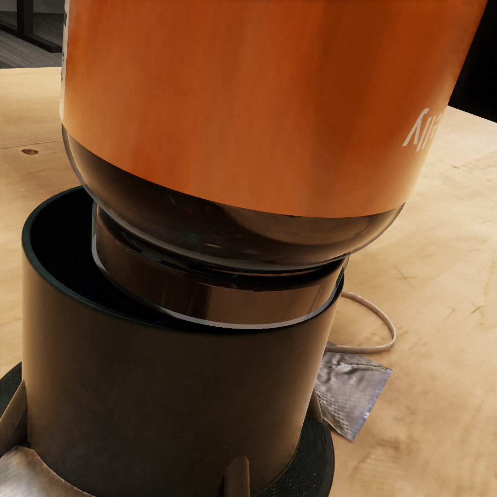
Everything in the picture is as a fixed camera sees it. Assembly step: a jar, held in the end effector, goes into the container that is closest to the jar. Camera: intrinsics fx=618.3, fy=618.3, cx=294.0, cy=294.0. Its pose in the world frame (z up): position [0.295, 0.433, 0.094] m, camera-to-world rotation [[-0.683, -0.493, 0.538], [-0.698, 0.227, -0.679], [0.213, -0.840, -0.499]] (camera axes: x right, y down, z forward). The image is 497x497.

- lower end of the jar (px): [219, 257]
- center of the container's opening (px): [192, 240]
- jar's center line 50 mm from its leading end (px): [264, 30]
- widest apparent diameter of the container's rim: 309 px
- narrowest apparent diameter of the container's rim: 141 px
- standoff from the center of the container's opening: 0.5 cm
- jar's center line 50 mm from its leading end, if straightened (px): [259, 28]
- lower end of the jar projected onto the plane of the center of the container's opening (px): [216, 274]
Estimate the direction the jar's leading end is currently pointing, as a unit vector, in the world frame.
[0.02, 0.01, -1.00]
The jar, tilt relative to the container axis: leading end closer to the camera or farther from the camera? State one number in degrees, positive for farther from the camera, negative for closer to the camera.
0
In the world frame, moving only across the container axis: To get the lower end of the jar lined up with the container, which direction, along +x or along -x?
+x
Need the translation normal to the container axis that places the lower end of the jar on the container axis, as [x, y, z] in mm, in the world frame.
[16.0, -5.0, 0.0]
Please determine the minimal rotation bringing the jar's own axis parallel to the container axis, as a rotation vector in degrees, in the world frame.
[-1, 1, 0]
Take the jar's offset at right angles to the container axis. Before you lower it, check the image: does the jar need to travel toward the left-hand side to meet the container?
Yes
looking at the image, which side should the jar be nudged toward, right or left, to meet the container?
left
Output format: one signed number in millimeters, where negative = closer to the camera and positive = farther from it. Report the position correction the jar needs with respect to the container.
15
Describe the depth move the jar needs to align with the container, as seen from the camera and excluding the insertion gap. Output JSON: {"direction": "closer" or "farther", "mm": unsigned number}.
{"direction": "farther", "mm": 15}
